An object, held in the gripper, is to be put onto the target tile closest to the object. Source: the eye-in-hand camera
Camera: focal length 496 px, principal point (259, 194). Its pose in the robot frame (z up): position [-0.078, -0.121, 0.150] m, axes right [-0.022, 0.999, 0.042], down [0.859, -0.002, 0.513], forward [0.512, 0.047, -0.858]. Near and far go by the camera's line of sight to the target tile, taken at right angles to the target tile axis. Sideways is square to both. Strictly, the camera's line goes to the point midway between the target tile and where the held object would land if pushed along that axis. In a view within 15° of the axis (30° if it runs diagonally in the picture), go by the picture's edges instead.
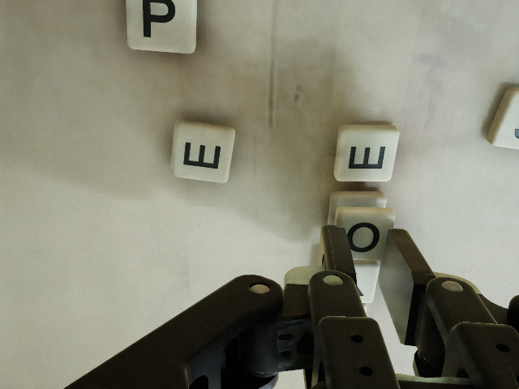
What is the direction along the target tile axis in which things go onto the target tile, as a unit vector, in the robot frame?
[0.00, 0.00, -1.00]
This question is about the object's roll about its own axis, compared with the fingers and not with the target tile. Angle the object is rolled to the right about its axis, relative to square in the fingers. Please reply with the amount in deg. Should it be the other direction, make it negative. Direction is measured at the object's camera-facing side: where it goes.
-1
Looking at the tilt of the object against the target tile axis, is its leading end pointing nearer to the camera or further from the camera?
Further
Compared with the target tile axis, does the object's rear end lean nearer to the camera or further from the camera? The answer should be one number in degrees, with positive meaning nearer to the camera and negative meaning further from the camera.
3
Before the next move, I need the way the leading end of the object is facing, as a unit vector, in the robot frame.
[0.05, 0.05, -1.00]
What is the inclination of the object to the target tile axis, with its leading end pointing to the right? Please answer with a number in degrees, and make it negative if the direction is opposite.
1
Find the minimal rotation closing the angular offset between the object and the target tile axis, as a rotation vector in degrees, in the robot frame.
[-3, 3, 0]
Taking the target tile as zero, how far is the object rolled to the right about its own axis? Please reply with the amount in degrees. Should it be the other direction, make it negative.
0
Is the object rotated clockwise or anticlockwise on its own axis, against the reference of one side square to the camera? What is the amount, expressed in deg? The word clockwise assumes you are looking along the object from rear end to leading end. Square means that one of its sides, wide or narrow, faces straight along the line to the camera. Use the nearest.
22° clockwise
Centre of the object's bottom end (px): (361, 230)
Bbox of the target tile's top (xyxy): [327, 197, 388, 243]
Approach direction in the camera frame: [-0.04, -0.51, 0.86]
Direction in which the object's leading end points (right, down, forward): [0.00, -0.47, 0.88]
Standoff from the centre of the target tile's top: 6.2 mm
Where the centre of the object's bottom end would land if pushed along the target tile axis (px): (357, 220)
